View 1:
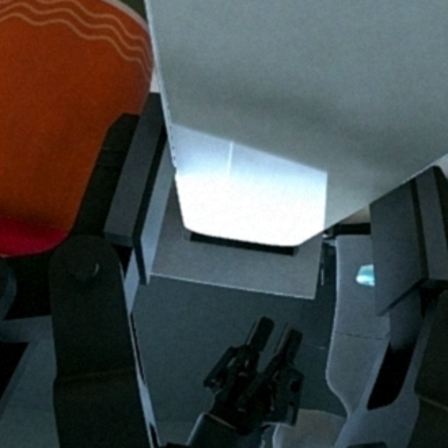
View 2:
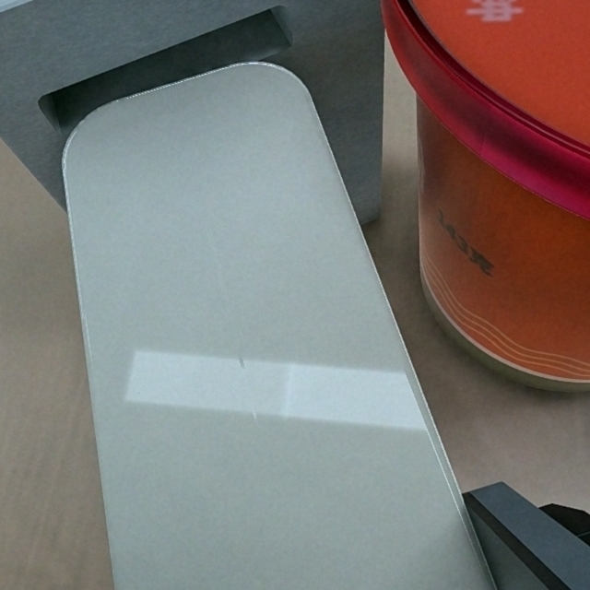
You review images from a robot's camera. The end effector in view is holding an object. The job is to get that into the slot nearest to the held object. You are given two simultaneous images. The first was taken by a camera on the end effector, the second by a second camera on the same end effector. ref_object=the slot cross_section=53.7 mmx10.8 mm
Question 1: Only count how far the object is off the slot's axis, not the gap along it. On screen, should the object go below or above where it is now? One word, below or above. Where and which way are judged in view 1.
below
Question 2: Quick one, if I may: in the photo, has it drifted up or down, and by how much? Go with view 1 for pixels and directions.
Up, 1.6 mm
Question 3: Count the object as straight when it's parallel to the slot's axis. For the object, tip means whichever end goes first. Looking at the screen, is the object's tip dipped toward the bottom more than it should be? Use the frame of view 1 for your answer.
Yes
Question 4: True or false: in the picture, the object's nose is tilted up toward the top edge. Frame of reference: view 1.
False
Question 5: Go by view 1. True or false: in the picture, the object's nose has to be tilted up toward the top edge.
True
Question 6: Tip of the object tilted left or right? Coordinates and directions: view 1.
Left
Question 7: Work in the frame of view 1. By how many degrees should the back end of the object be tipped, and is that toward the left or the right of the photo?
6.7°, toward the left.
